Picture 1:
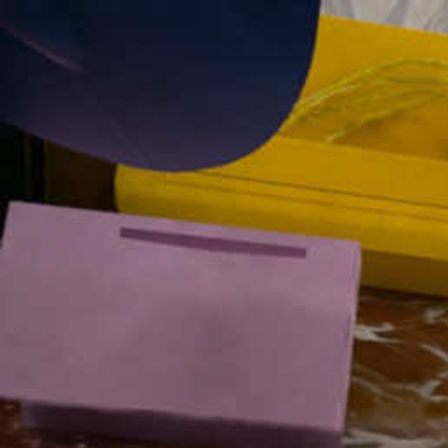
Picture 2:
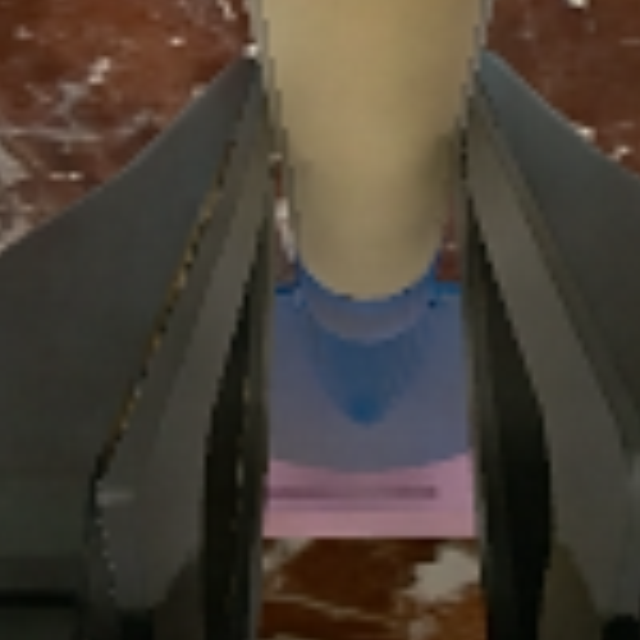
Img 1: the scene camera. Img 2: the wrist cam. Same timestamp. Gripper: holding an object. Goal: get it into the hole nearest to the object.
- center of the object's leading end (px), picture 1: x=155, y=168
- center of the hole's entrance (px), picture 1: x=213, y=244
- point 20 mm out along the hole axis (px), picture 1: x=187, y=214
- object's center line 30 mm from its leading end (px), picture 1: x=74, y=63
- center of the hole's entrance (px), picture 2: x=350, y=491
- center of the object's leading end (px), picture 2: x=363, y=468
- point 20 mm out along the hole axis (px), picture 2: x=348, y=461
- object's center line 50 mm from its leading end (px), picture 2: x=364, y=386
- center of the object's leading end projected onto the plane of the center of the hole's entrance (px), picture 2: x=365, y=512
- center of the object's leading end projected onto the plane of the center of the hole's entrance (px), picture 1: x=201, y=223

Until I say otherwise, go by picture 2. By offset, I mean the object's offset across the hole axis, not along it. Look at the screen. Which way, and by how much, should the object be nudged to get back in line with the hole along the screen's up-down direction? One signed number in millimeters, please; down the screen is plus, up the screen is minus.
-4.0 mm

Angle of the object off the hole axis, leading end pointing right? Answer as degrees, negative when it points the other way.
-1

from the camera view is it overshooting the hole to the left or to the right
to the right

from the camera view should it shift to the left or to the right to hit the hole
to the left

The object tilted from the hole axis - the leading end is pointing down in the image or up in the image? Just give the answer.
up

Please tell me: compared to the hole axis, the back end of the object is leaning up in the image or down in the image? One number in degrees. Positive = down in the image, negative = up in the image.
+2

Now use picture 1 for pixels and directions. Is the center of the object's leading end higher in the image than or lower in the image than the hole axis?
higher

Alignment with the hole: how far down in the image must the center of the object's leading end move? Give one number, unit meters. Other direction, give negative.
+0.0043

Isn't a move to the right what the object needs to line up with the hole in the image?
Yes
